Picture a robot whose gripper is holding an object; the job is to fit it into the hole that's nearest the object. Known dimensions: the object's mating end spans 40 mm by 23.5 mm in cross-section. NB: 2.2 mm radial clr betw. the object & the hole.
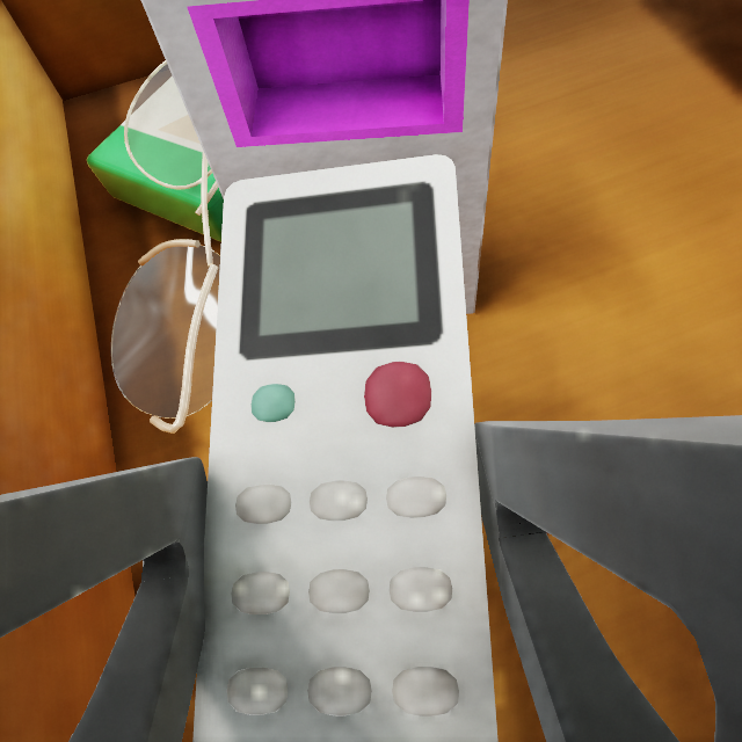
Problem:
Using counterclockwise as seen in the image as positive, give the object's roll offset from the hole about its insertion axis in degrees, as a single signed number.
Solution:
4.6

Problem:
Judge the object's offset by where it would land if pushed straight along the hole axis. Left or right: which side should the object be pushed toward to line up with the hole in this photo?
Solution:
left

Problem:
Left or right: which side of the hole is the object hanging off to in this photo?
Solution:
right

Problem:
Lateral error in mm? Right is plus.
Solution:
3 mm

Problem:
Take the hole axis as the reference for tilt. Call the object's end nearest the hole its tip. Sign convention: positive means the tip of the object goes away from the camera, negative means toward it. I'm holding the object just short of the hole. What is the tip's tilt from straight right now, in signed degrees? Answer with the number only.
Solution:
-9.5

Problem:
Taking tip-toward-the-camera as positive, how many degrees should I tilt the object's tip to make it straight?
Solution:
-9.5 degrees

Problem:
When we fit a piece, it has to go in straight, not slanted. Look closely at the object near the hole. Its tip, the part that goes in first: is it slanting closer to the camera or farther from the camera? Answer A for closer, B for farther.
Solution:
A

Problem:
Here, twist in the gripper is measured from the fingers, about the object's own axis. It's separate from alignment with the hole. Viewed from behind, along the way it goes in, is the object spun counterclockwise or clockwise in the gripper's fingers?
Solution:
counterclockwise

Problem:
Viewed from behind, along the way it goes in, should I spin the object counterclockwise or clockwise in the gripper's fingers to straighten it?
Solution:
clockwise

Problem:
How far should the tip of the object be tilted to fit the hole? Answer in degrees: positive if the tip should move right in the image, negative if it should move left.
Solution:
+2.4°

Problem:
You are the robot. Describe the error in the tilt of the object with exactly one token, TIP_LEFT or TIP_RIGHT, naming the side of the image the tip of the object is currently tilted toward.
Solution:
TIP_LEFT

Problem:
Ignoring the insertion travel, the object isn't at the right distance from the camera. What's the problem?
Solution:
It's too far from the camera.
